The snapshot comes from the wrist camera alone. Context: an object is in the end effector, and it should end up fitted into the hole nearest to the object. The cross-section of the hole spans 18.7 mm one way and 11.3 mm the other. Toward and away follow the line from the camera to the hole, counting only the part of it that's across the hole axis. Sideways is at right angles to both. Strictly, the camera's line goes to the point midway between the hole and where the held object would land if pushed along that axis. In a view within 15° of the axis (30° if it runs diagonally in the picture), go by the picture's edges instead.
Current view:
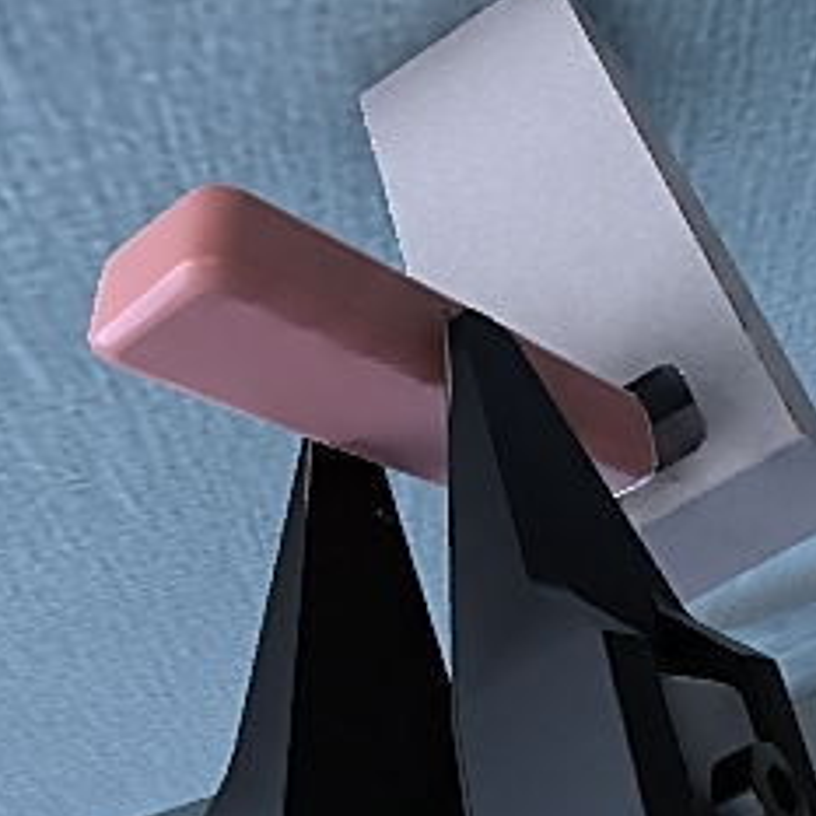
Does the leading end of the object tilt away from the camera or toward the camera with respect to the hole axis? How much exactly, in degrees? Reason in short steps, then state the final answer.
If it were straight, the object would be seen about 32° from end-on
It's seen about 42° from end-on
Its back end leans 42 - 32 = 10° away from the camera, so its leading end points toward the camera
Answer: toward, 10°

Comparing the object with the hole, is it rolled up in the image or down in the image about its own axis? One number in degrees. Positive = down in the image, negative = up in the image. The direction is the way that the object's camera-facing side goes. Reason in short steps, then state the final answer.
Across its leading end, its midline runs from (596, 429) to (608, 507)
Matched to the hole, that would run from (591, 433) to (615, 503)
So it's rolled about 11° down in the image
Answer: 11

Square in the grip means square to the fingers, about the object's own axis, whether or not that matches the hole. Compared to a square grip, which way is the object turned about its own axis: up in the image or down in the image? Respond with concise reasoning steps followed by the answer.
Across its leading end, its midline runs from (596, 429) to (608, 507)
Square in the fingers, that would run from (593, 431) to (612, 504)
So it's rolled about 7° down in the image
Answer: down

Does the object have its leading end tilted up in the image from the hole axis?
yes
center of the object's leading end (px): (602, 467)
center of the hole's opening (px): (622, 438)
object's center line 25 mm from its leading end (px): (440, 395)
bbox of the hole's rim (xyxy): [538, 356, 714, 523]
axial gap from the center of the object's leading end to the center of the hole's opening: 1.4 mm
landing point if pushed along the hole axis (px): (608, 471)
